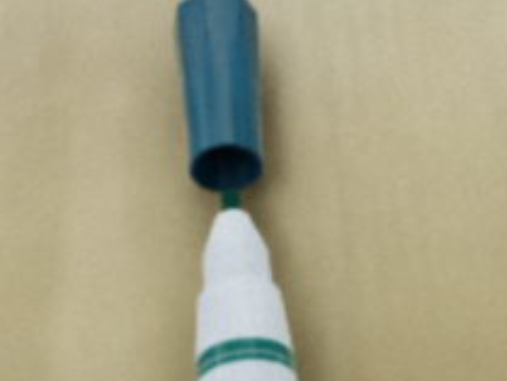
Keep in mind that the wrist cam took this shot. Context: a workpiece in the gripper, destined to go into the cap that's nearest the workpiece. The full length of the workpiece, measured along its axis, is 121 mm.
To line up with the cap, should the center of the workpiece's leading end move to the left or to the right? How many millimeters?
0 mm

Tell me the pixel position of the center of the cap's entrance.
(226, 169)

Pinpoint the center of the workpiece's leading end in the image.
(229, 189)

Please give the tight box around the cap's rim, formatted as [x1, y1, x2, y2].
[192, 146, 259, 190]

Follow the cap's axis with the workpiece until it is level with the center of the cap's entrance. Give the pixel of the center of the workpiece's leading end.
(227, 161)
